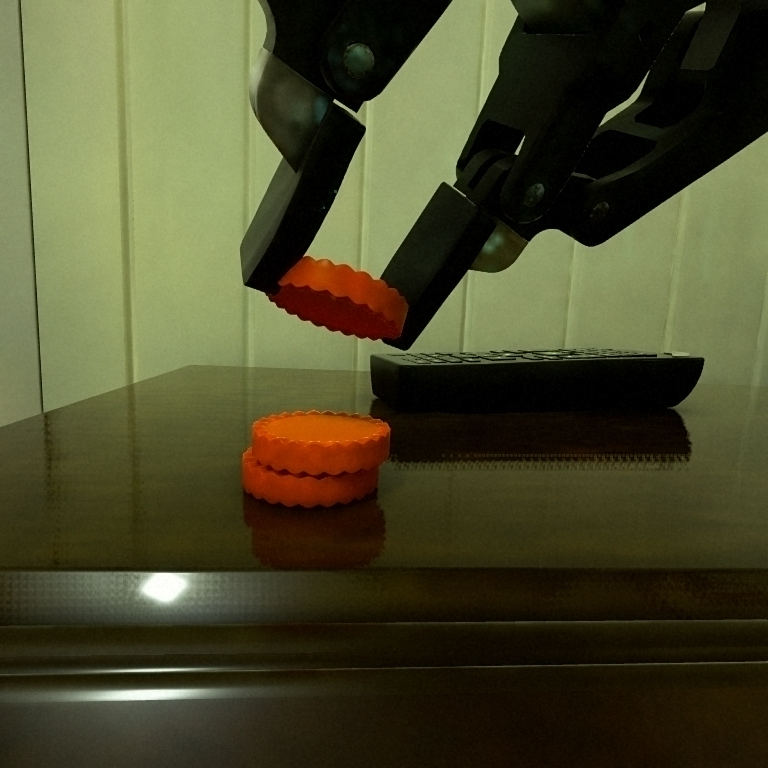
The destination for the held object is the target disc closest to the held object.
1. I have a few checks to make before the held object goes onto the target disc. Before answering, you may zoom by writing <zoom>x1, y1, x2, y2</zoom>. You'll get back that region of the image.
<zoom>200, 220, 490, 510</zoom>
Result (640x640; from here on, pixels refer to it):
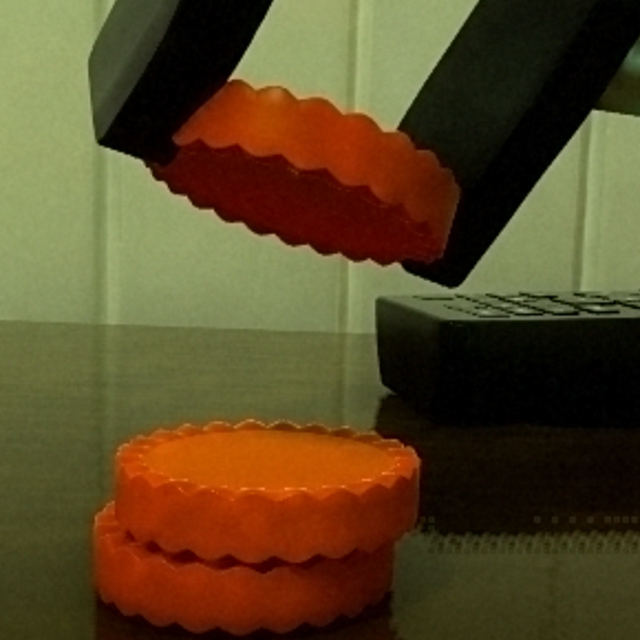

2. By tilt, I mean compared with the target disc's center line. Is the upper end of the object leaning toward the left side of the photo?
No

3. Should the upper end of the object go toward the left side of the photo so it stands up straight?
Yes

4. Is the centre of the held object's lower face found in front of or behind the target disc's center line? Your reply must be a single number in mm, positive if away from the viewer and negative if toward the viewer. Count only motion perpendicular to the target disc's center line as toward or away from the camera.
0.2

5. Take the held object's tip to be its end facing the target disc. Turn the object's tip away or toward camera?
away

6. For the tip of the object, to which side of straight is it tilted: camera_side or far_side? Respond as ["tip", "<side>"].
["tip", "camera_side"]
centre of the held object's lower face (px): [294, 213]
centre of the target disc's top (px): [270, 451]
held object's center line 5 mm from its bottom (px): [308, 168]
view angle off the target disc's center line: 76.2°
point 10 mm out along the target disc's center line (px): [273, 358]
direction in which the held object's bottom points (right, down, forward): [-0.27, 0.95, -0.14]

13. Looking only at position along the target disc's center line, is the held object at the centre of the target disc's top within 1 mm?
no
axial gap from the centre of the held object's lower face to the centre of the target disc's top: 25.0 mm
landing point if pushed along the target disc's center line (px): [287, 450]
